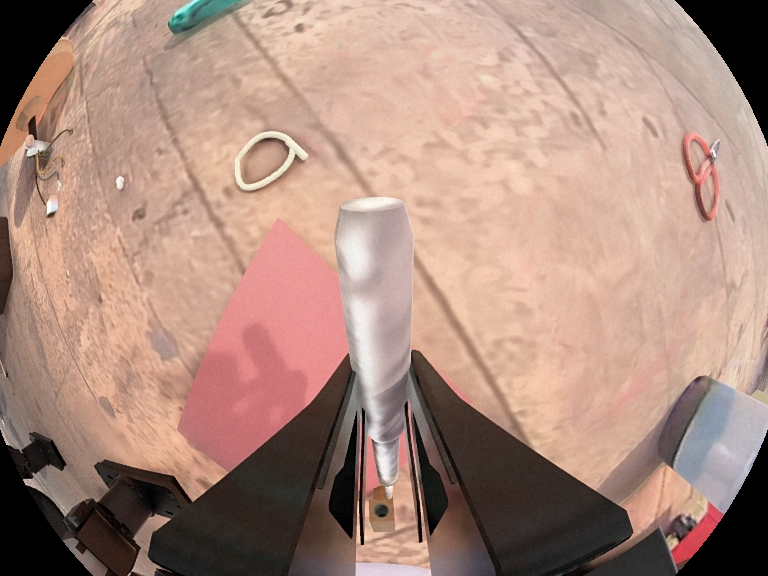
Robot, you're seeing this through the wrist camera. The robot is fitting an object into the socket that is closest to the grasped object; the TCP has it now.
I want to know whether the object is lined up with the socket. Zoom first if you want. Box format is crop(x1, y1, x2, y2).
crop(340, 450, 440, 550)
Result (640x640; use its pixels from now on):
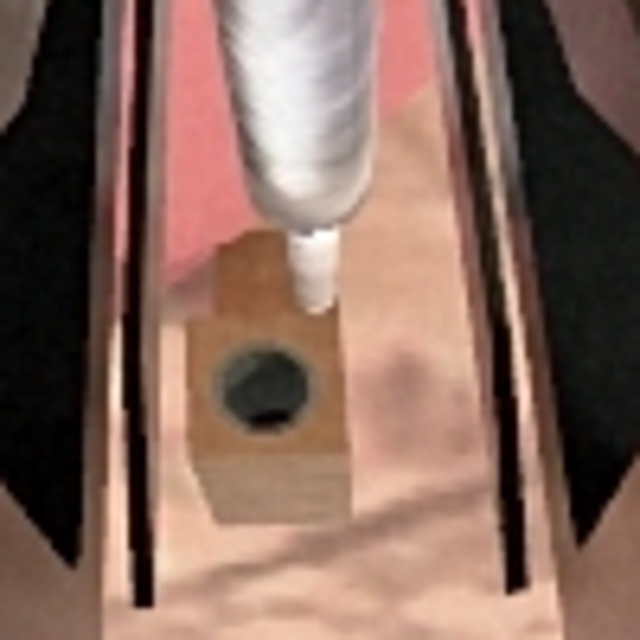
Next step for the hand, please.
Shift the object 0.0063 m left and 0.0071 m toward the camera. Then guide it straight in.
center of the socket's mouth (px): (264, 388)
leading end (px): (315, 294)
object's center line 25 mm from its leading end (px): (310, 216)
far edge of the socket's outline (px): (260, 349)
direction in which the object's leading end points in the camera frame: [0.03, 0.86, 0.50]
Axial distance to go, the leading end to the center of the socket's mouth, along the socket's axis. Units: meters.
Hard to tell when looking along the axis: probably 0.0000 to 0.0220 m. A look from the side would help.
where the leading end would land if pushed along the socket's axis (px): (317, 322)
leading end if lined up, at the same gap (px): (259, 363)
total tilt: 0.4°
